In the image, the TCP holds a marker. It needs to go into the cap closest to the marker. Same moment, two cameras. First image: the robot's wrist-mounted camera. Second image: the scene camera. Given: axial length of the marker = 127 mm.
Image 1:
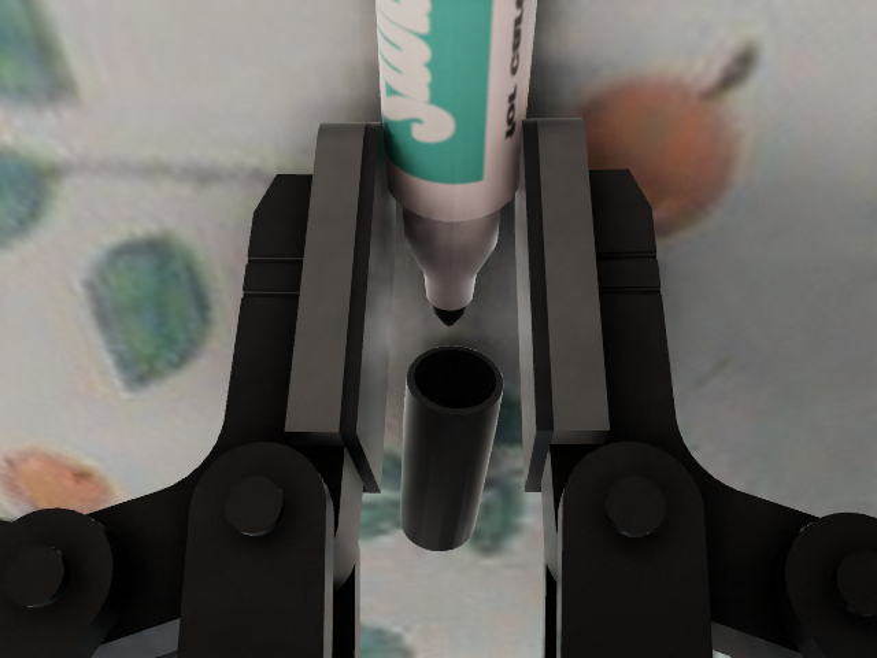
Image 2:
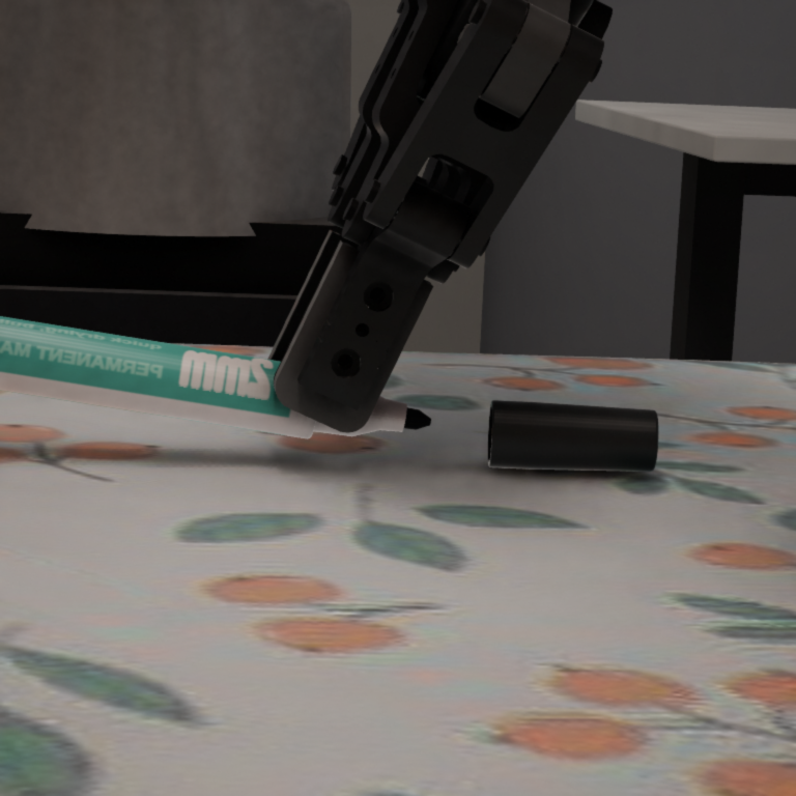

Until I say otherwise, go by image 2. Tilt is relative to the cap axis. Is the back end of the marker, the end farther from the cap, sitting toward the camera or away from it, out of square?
Toward the camera
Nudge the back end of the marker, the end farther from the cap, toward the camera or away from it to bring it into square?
Away from it
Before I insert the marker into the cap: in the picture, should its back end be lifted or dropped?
Dropped
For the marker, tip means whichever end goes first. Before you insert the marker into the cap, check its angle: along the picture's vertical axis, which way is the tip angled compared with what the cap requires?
Down
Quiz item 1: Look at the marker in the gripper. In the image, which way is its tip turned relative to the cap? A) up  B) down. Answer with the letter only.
B
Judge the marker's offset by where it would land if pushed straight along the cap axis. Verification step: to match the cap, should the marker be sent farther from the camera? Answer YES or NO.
YES
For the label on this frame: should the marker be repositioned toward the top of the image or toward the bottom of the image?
Bottom
